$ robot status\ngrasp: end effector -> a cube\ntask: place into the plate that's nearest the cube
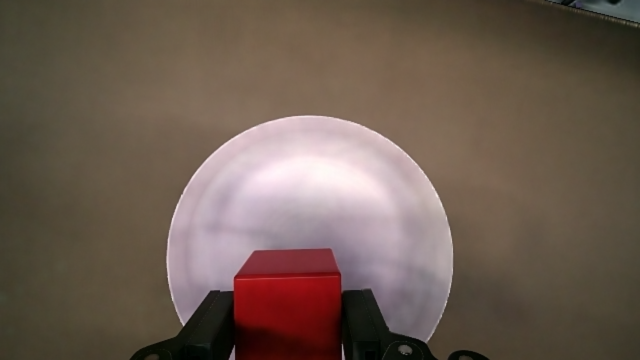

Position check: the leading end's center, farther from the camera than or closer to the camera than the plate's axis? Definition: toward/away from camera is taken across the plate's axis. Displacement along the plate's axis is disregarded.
Farther
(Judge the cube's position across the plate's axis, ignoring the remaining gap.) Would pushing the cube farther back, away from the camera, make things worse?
Yes
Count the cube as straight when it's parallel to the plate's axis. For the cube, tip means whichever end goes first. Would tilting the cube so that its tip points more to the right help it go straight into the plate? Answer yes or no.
yes
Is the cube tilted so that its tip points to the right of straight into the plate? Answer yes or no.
no
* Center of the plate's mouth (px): [308, 256]
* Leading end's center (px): [293, 288]
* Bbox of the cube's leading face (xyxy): [253, 247, 332, 330]
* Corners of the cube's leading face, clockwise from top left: [253, 249], [331, 247], [332, 327], [254, 330]
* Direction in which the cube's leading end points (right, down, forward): [-0.05, 0.00, 1.00]
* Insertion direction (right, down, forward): [0.00, 0.01, 1.00]
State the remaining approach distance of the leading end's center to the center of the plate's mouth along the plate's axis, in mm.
Can't tell exactly when looking along the axis: roughly 0 to 20 mm. A side view would settle it.
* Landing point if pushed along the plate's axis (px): [294, 284]
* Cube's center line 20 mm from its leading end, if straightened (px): [289, 301]
